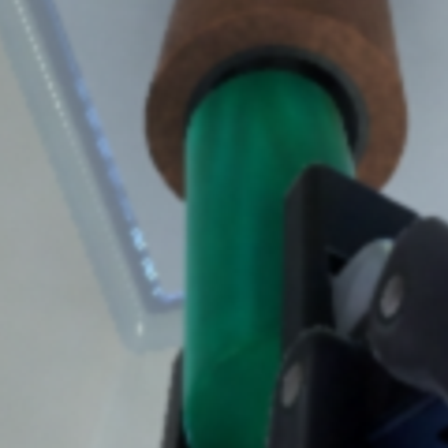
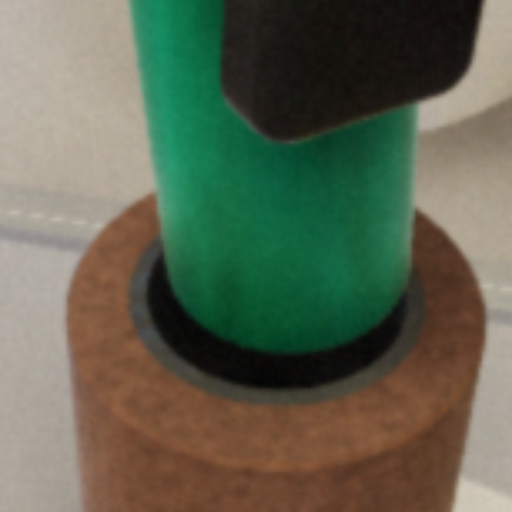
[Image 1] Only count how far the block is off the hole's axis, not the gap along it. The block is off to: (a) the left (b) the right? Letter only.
a
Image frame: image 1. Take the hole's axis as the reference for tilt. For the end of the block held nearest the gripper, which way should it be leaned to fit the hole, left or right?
left
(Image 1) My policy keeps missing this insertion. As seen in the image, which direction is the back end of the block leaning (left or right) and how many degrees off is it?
Right, 6 degrees
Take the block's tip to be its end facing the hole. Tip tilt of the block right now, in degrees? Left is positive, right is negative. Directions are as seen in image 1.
+6°
